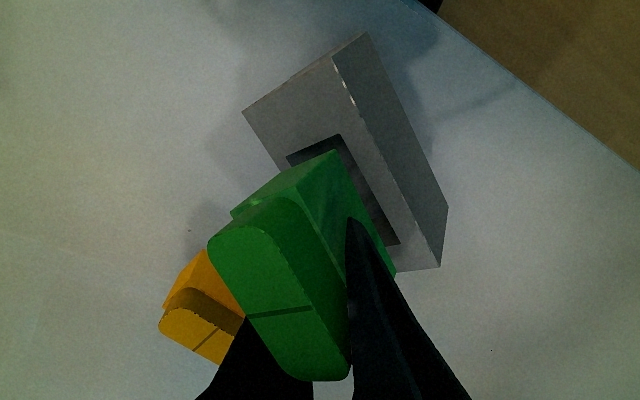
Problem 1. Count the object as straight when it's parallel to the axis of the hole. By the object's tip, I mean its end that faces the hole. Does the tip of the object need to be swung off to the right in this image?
No.
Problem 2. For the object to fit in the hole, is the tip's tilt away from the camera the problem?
Yes
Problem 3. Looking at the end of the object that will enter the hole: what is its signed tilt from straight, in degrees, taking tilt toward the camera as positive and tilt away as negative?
-8°
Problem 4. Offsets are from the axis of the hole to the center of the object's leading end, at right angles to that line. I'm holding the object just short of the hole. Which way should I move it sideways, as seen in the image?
Left.
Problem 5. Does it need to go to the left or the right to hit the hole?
left
